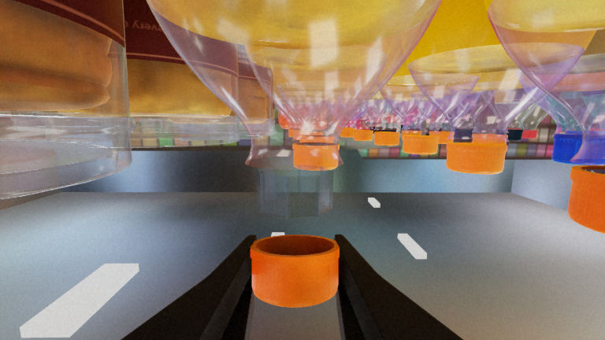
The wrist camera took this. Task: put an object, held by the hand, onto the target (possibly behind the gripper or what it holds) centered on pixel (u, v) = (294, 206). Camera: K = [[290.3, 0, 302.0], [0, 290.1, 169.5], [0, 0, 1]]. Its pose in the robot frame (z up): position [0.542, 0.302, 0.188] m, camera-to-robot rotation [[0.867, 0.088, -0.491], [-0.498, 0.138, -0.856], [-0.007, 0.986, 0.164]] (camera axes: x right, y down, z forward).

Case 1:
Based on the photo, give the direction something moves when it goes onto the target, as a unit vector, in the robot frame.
[0.00, 0.00, -1.00]
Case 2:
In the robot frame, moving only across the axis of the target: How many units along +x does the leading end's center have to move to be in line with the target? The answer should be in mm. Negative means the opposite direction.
0
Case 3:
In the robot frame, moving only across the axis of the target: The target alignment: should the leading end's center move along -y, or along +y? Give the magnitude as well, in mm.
0 mm
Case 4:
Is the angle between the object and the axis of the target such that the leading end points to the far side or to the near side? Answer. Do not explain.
far side
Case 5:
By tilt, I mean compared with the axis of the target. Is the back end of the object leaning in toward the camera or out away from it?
toward
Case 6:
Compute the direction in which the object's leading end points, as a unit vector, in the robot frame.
[-0.09, -0.15, -0.99]
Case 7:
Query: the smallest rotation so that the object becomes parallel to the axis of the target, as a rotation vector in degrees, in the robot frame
[8, -5, 0]
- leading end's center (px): (295, 244)
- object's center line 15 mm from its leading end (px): (295, 286)
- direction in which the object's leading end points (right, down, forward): [0.00, -1.00, 0.01]
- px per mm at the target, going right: 2.9
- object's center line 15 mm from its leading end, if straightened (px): (295, 283)
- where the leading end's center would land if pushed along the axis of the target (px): (295, 206)
